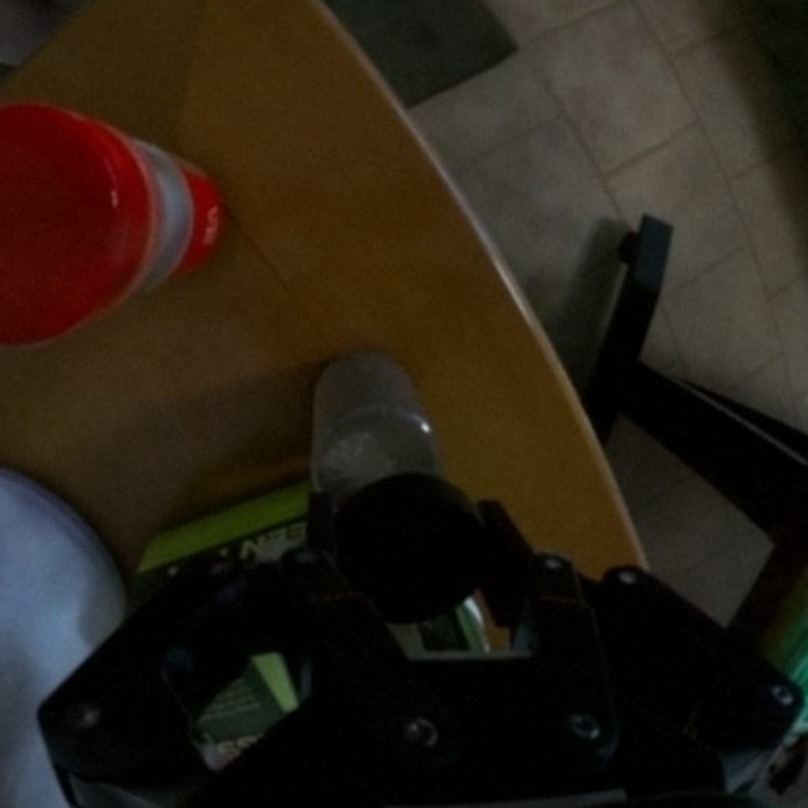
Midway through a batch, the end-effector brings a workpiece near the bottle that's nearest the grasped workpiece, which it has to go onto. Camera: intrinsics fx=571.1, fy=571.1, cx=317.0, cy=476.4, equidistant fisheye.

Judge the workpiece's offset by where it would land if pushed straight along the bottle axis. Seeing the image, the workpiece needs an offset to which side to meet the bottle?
The left
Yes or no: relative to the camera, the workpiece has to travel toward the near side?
Yes
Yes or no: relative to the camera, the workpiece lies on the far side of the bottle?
Yes
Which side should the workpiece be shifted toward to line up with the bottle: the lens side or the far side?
the lens side
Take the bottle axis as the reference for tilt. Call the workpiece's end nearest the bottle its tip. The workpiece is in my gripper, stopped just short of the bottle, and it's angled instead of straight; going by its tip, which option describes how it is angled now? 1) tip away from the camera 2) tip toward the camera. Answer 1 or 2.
2
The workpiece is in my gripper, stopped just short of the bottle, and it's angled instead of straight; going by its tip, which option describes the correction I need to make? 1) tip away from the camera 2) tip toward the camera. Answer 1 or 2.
1
